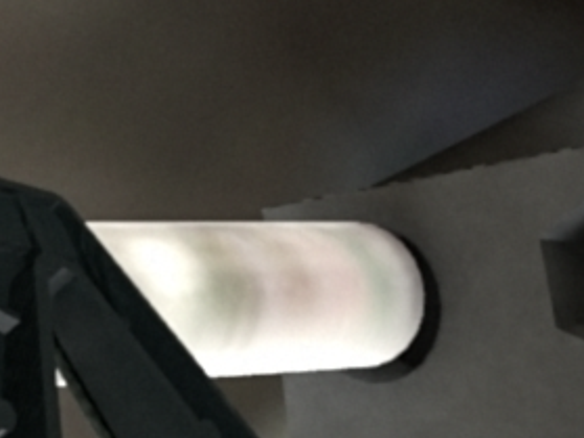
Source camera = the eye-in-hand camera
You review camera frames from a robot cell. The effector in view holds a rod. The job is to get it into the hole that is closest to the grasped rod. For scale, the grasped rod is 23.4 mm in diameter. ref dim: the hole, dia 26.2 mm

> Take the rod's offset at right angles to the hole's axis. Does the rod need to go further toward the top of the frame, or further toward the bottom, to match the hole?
Further toward the bottom
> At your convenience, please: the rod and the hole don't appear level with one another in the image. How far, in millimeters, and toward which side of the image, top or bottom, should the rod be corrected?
Toward the bottom, 1.6 mm
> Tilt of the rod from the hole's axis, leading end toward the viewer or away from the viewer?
Away
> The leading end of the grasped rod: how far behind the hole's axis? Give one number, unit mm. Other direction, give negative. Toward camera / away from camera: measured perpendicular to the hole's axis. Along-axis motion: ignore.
0.2
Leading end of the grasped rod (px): (359, 293)
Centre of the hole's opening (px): (369, 302)
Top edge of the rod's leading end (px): (354, 222)
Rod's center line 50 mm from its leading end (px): (179, 298)
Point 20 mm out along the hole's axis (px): (301, 305)
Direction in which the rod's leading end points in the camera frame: [0.66, 0.14, 0.74]
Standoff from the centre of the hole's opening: 2.5 mm
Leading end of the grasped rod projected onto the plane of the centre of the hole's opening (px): (367, 293)
